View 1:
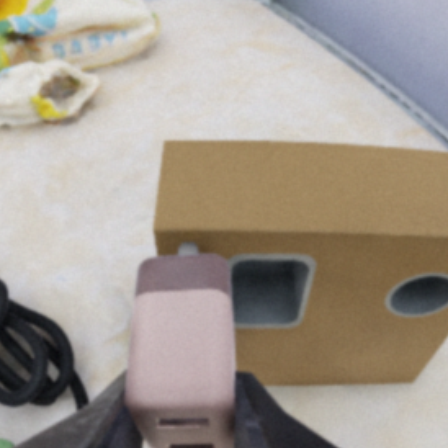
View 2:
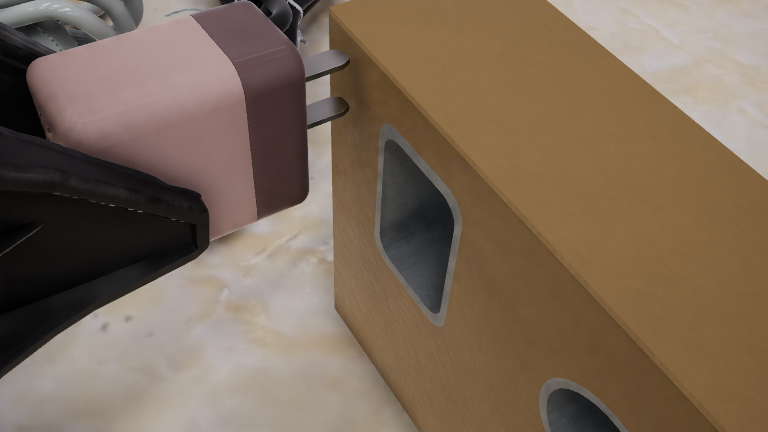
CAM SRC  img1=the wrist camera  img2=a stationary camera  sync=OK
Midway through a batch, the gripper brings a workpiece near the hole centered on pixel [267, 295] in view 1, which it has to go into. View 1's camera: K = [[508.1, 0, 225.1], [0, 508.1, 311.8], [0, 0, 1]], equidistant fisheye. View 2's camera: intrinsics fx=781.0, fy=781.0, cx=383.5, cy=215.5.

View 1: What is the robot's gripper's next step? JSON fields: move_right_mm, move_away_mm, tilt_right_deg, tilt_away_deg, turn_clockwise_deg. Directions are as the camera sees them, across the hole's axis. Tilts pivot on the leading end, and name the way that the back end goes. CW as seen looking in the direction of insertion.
{"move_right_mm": 26.6, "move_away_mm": 26.0, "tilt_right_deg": -1, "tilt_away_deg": 3, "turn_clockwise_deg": 4}
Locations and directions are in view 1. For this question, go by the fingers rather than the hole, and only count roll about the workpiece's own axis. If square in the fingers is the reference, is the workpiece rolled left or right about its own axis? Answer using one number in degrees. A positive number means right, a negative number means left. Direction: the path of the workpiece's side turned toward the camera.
-5
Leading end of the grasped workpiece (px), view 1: (190, 256)
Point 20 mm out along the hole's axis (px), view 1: (269, 342)
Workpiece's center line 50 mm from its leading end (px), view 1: (187, 395)
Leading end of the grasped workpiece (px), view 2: (345, 80)
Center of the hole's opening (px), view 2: (412, 230)
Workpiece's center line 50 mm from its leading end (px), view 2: (127, 157)
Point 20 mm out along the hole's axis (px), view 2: (337, 266)
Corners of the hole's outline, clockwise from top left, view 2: (385, 128), (457, 211), (437, 322), (378, 245)
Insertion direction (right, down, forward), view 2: [0.85, -0.39, 0.36]
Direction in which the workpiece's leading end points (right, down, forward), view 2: [0.83, -0.37, 0.41]
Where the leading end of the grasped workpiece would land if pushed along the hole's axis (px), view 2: (353, 77)
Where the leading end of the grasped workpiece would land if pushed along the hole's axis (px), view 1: (190, 251)
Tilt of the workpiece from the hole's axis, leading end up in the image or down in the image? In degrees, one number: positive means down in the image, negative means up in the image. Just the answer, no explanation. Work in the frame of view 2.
1
